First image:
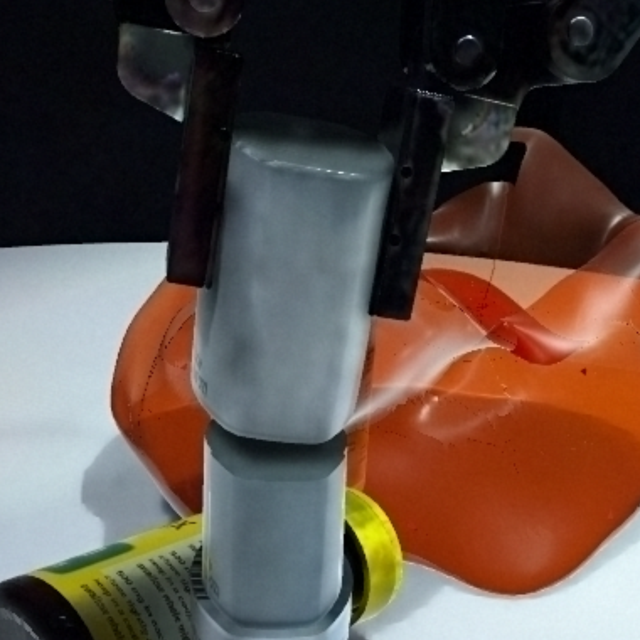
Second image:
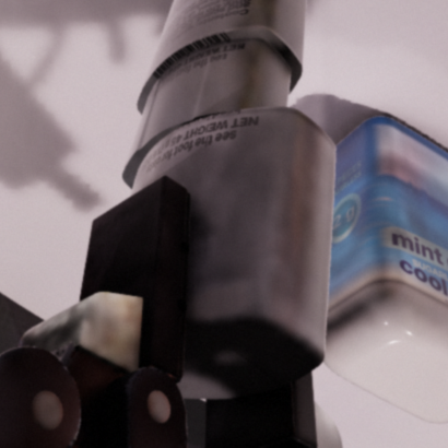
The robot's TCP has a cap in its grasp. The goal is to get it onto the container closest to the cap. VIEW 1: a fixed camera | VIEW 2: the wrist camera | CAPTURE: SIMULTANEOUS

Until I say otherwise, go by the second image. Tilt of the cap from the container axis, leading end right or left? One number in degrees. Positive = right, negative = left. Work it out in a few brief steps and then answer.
Leading end at [230, 163]
30 mm back along its center line: [211, 286]
If it were straight, that would be at [210, 276]
The difference has a component of 2.4 px right
At about 5.28 px/mm, that's 2.4 / 5.28 = 0.5 mm
Its rear end leans asin(0.5 / 30) = 1° that way, so its leading end points left
So: -1
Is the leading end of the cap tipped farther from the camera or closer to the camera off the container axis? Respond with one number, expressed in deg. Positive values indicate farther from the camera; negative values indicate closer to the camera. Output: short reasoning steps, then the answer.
If it were straight, the cap would be seen about 46° from end-on
It's seen about 52° from end-on
Its rear end leans 52 - 46 = 6° farther from the camera, so its leading end points closer to the camera
So: -6
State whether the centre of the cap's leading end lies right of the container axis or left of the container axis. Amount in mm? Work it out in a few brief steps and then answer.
Leading end at [230, 163], container at [198, 165]
Gap along the axis ≈ 5.4 mm
Pushed straight on, it lands at [233, 146]
Its miss has a component of 30.6 px right
Scale that way ≈ 4.39 px/mm
Offset = 30.6 / 4.39 = 7.0 mm
So: 7.0 mm right
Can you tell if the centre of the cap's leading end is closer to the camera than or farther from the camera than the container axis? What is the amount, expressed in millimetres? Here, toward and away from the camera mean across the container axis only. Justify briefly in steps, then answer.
The second image: leading end at [230, 163], container at [198, 165]
The first image: leading end at [274, 386], container at [277, 434]
Let g be the gap along the axis, d the offset away from the second image's camera, and s the offset to the right in the second image
s ≈ 7.0 mm
In the second image it looks -1.9 mm out along the axis: 0.73 g + 0.69 d - 0.02 s = -1.9
In the first image it looks 8.9 mm out along the axis: 0.93 g - 0.26 d + 0.26 s = 8.9
Solving: g = 5.3 mm, d = -8.2 mm
So: 8.2 mm closer
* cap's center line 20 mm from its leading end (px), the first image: [288, 284]
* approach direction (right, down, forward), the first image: [-0.09, 0.92, 0.39]
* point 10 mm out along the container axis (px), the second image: [191, 197]
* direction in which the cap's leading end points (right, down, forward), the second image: [0.18, -0.76, 0.63]
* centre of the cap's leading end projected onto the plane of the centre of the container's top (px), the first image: [273, 413]
